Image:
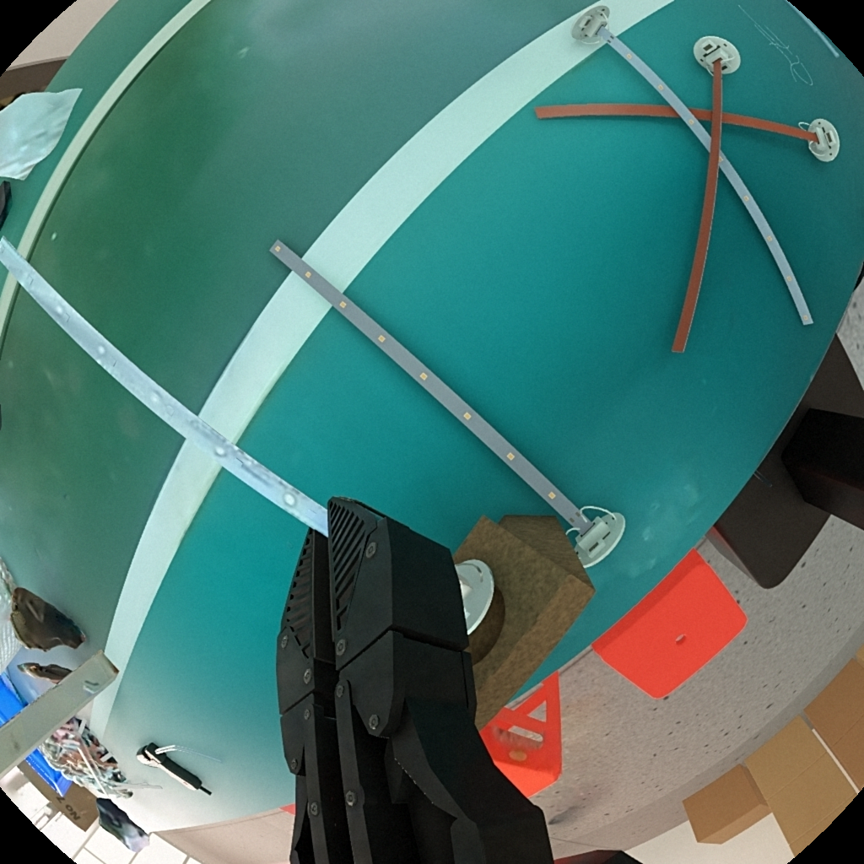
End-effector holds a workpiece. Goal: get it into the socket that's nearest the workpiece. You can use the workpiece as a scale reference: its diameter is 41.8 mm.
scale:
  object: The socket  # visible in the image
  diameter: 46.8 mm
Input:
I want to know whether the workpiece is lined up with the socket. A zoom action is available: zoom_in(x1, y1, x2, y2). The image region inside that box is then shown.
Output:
zoom_in(170, 280, 610, 720)
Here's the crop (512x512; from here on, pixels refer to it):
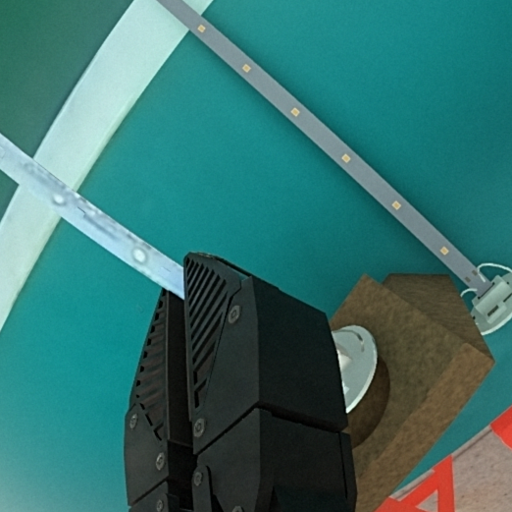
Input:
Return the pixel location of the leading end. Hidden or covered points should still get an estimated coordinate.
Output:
[337, 374]
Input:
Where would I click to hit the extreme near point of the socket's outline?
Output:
[382, 417]
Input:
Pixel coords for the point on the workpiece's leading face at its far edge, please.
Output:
[312, 364]
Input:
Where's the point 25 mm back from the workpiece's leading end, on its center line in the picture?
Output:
[288, 347]
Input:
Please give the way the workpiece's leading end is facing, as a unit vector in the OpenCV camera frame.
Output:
[0.75, 0.60, 0.29]
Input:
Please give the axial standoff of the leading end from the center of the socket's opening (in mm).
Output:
8 mm
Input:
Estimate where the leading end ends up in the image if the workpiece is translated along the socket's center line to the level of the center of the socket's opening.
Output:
[351, 381]
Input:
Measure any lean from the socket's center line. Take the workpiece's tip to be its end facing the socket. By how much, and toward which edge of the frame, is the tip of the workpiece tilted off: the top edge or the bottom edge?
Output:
2.7° toward the bottom edge
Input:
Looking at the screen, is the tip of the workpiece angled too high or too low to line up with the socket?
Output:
Too low
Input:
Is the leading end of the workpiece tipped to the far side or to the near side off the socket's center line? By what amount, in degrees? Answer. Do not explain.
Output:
Near side, 5.8 deg
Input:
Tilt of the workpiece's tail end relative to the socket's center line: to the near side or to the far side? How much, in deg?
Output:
Far side, 5.8 deg
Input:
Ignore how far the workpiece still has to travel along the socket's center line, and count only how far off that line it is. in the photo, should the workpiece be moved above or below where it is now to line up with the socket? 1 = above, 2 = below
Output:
2
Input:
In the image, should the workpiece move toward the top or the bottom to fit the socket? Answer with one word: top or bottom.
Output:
bottom
